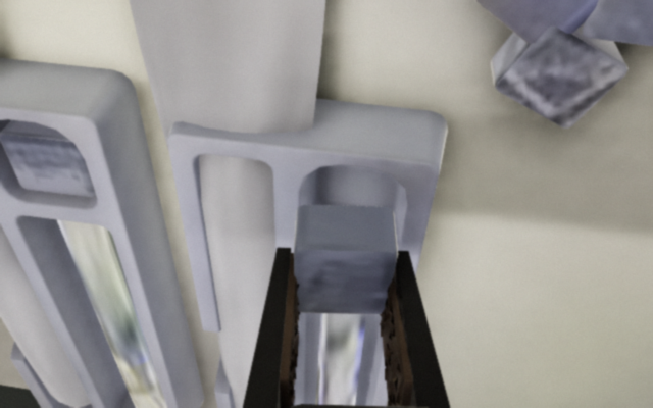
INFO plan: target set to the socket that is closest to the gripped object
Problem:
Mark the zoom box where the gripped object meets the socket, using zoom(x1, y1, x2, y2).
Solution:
zoom(210, 0, 540, 330)
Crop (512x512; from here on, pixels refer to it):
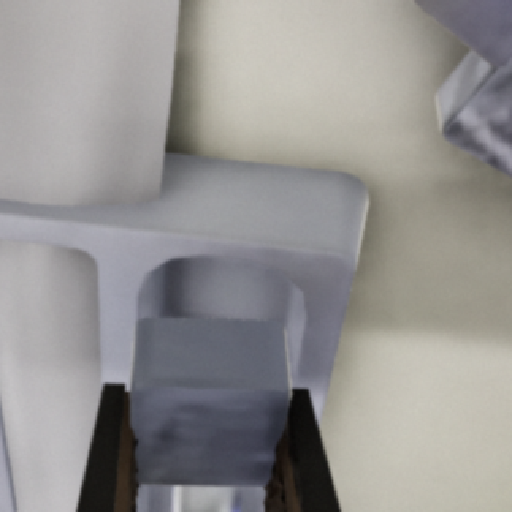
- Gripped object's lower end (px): [205, 367]
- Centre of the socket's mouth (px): [219, 333]
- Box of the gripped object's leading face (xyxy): [134, 310, 286, 417]
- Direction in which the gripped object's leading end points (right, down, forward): [0.01, -0.74, 0.67]
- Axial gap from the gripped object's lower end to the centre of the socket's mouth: 27.6 mm
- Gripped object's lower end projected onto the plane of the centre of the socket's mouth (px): [220, 277]
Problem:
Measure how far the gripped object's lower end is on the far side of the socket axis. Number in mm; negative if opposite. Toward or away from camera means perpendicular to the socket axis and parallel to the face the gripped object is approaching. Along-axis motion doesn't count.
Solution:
-16.7
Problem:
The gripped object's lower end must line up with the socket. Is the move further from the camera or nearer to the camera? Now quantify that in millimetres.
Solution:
16.7 mm further
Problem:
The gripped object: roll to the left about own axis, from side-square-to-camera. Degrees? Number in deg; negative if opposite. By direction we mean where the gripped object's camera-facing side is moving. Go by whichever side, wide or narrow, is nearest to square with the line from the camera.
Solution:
-4
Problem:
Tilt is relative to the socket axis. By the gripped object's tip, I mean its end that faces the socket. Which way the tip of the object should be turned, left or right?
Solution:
It should be turned to the right.
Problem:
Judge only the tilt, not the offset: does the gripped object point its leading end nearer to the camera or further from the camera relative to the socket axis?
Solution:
Nearer
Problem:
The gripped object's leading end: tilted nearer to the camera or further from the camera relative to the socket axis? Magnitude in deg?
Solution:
5° nearer
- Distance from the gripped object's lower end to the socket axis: 16.8 mm
